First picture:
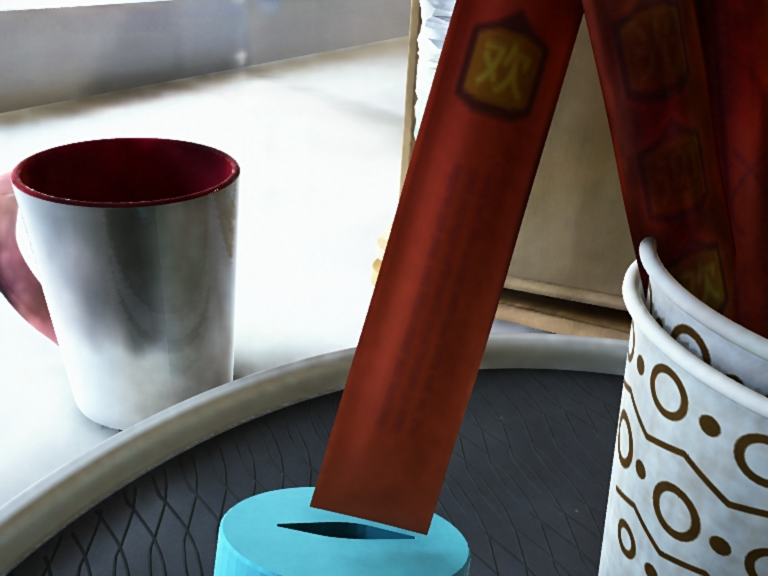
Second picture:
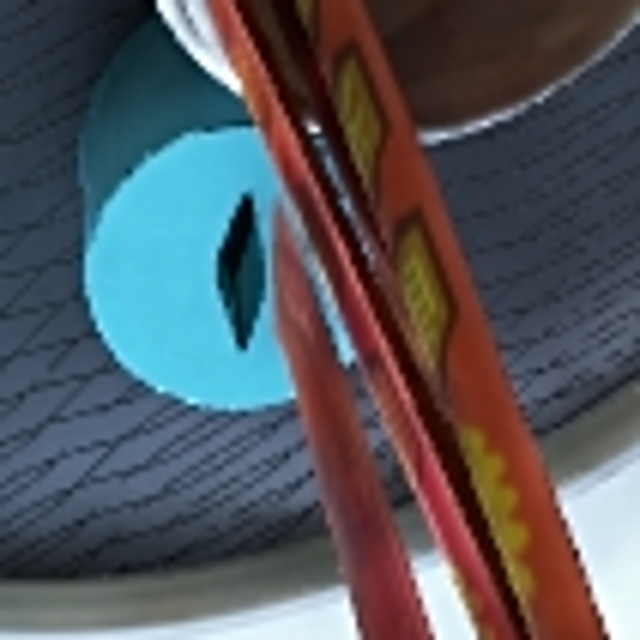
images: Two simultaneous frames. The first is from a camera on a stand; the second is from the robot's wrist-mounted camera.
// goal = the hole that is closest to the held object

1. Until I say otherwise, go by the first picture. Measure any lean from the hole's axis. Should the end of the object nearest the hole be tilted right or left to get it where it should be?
right
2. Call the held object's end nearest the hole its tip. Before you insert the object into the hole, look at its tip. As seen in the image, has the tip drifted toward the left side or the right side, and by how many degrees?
The left side, 9 degrees
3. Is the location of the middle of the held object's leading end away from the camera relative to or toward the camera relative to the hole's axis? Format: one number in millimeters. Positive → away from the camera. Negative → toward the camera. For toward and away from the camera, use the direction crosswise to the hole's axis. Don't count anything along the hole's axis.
-4.9
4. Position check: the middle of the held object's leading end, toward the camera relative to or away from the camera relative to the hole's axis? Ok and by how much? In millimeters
Toward, 4.9 mm
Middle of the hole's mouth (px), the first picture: x=346, y=530
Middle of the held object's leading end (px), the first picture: x=368, y=520
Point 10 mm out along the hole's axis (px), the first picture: x=352, y=485
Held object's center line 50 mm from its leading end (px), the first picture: x=436, y=291
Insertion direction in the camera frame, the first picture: [-0.13, 0.99, 0.04]
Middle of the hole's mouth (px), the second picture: x=240, y=273
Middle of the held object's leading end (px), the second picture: x=273, y=264
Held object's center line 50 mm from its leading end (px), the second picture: x=304, y=361
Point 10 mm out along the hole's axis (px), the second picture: x=244, y=300
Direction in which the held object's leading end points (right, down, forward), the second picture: [-0.01, -0.48, 0.88]
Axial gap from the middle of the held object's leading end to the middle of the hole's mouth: 4.6 mm
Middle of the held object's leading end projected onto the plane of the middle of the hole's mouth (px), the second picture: x=271, y=252
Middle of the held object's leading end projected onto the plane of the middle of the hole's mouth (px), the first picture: x=366, y=542
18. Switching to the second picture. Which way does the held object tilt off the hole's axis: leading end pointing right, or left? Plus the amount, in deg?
Left, 2 deg
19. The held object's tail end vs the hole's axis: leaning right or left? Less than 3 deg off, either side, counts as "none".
none
